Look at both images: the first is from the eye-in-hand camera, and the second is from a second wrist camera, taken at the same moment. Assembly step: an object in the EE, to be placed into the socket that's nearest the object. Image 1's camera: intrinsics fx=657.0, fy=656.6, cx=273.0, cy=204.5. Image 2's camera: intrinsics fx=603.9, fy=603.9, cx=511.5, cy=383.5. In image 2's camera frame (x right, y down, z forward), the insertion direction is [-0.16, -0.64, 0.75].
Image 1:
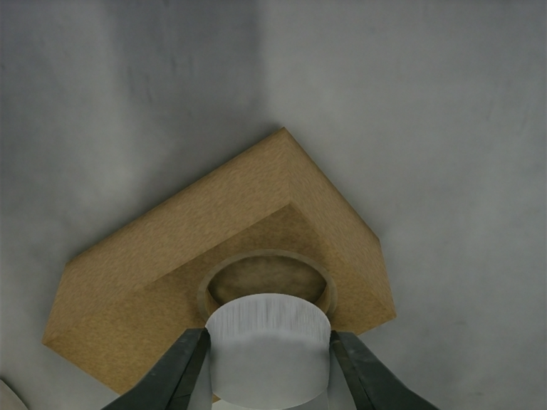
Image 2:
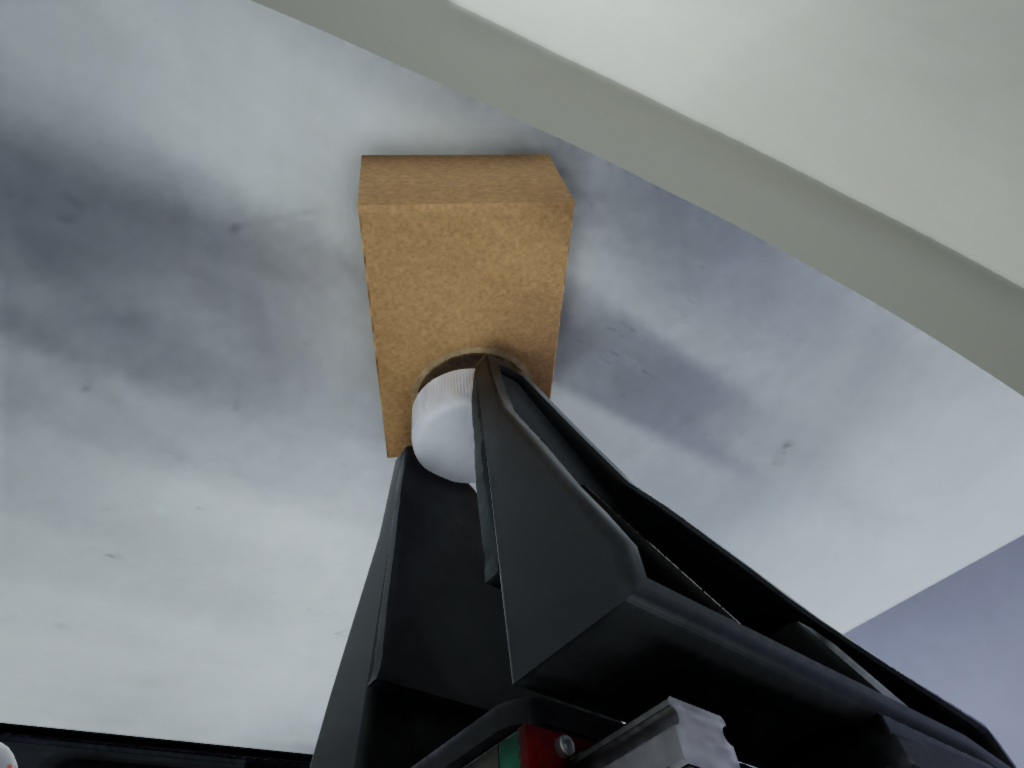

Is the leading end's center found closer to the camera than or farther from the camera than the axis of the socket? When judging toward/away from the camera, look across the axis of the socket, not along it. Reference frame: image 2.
closer
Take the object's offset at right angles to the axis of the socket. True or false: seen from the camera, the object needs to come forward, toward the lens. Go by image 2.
False
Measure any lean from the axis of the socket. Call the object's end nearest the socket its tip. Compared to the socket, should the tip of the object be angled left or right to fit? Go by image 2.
Left.
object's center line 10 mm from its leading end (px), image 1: (268, 372)
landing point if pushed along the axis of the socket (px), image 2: (466, 393)
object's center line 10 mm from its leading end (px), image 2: (471, 441)
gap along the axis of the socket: 7.6 mm
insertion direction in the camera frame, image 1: [-0.03, -0.63, 0.78]
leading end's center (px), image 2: (469, 413)
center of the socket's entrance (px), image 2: (473, 397)
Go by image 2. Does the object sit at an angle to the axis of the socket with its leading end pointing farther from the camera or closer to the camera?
farther
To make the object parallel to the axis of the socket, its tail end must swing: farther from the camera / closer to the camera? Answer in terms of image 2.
farther
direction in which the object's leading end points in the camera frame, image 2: [-0.10, -0.62, 0.78]
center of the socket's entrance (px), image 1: (267, 300)
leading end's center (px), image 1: (267, 333)
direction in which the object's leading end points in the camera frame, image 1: [-0.03, -0.68, 0.74]
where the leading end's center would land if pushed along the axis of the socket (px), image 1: (266, 307)
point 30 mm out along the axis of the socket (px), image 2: (488, 486)
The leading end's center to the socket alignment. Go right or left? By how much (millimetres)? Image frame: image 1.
0.2 mm right
